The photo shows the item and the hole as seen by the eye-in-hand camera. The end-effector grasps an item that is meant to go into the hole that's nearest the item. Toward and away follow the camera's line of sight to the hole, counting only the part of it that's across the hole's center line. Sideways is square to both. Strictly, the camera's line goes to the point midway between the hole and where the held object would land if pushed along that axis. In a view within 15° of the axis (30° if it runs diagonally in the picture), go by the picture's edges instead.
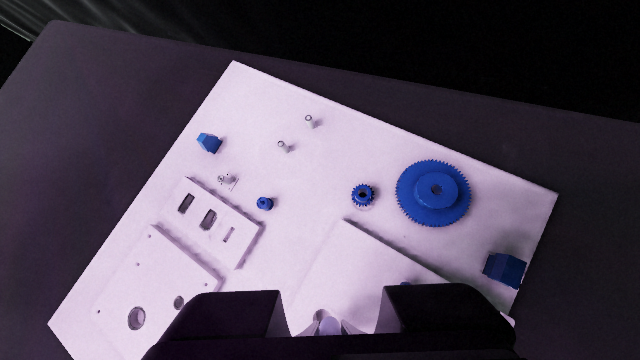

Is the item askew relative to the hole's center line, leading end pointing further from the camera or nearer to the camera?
further
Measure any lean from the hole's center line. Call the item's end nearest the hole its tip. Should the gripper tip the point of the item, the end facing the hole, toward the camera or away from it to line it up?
Toward the camera
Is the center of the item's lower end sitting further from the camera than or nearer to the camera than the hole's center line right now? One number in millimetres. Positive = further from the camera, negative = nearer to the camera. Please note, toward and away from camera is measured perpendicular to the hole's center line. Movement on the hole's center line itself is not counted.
-7.2
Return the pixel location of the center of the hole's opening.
(322, 320)
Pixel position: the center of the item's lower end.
(329, 328)
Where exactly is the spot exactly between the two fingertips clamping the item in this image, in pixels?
(328, 326)
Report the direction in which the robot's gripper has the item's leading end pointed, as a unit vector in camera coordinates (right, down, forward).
[0.03, 0.38, 0.92]
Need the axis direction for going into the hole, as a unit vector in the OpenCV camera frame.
[0.18, 0.24, 0.95]
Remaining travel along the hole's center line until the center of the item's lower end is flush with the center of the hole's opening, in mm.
24.2 mm
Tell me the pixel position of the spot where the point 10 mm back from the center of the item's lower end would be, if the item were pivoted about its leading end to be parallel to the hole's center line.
(327, 334)
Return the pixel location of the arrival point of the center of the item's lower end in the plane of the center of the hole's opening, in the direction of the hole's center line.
(333, 316)
